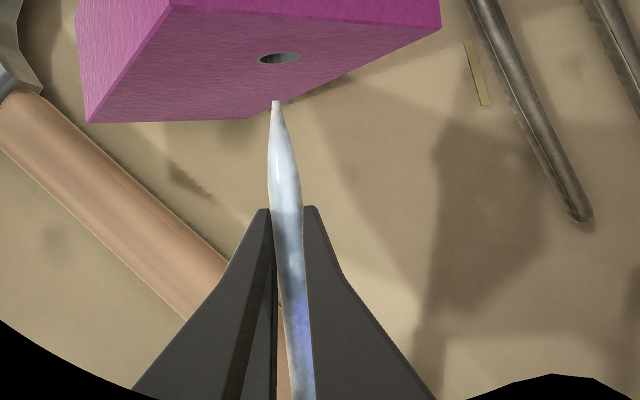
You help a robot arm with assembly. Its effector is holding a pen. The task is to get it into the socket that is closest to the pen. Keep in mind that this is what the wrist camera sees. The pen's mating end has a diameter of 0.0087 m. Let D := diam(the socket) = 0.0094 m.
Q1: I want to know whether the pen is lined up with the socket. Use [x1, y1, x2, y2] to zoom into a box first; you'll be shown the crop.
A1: [170, 30, 390, 250]
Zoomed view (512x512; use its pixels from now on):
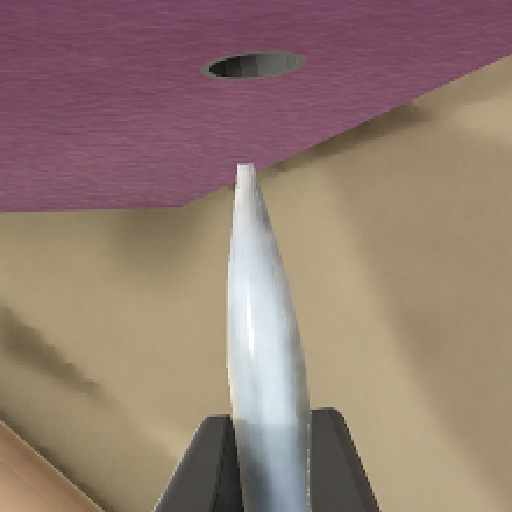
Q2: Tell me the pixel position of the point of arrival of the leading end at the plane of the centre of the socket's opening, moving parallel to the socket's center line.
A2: (235, 72)
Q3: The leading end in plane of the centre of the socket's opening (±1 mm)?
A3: no
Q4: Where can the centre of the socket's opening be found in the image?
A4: (253, 66)
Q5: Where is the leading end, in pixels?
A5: (245, 163)
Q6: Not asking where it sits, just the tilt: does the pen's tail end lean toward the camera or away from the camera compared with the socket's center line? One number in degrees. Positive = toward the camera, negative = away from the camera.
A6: -16
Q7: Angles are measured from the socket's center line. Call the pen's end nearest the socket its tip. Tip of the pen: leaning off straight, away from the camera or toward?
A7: Toward
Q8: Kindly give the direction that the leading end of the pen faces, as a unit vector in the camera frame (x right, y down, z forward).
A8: [-0.08, -0.96, -0.28]
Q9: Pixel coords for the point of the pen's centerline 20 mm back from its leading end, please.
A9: (264, 343)
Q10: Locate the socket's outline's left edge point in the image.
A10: (208, 70)
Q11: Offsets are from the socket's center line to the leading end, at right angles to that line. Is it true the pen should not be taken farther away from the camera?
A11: Yes
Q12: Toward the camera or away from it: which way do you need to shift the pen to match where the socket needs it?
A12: Toward
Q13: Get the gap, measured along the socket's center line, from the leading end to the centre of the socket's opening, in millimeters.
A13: 9.9
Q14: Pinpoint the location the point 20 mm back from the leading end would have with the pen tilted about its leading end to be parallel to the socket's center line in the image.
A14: (266, 347)
